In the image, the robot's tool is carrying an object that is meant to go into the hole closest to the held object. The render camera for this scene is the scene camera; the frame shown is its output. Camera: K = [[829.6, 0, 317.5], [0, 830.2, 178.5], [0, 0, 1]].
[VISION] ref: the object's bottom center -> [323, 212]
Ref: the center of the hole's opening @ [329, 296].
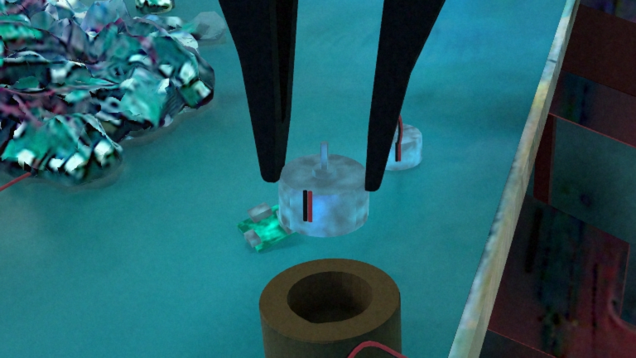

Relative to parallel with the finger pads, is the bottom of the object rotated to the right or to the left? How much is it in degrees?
Right, 1°

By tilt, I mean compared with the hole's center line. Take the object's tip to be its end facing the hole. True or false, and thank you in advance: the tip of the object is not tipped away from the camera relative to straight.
False

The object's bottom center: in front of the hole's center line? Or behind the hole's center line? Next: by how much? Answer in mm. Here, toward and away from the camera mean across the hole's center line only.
In front, 0.3 mm

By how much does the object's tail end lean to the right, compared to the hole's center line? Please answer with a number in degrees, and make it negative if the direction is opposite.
+4

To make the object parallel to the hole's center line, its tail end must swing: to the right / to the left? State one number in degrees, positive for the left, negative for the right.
+4

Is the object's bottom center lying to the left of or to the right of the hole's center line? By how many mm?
0.0 mm

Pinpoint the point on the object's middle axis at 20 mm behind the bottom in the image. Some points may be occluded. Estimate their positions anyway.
[324, 146]

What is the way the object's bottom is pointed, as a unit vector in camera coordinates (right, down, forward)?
[-0.01, 0.87, 0.49]

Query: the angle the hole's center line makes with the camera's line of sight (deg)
54°

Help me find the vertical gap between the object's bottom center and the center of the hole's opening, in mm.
27.6 mm

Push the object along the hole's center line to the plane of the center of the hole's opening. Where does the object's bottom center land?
[329, 297]
